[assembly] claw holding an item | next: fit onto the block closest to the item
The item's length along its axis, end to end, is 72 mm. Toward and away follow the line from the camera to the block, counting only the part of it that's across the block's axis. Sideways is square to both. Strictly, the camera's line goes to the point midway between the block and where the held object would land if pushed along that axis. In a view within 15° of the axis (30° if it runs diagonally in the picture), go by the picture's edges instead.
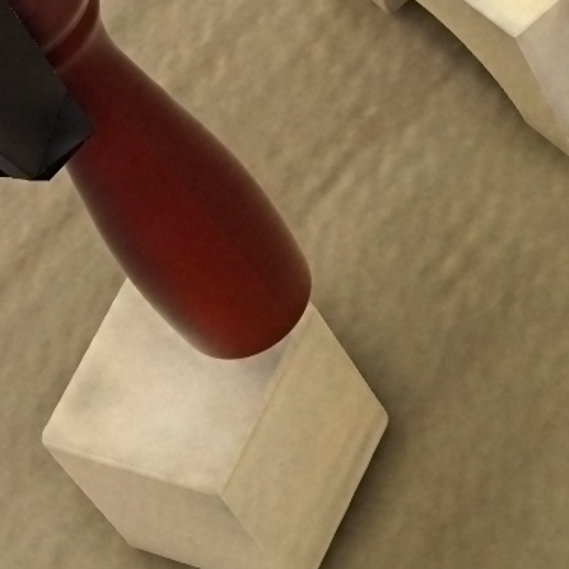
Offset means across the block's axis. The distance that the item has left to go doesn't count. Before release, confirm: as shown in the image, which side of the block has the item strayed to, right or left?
Right
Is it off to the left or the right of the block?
right
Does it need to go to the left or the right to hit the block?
left
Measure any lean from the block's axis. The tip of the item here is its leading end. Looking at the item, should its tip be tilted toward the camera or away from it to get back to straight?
toward
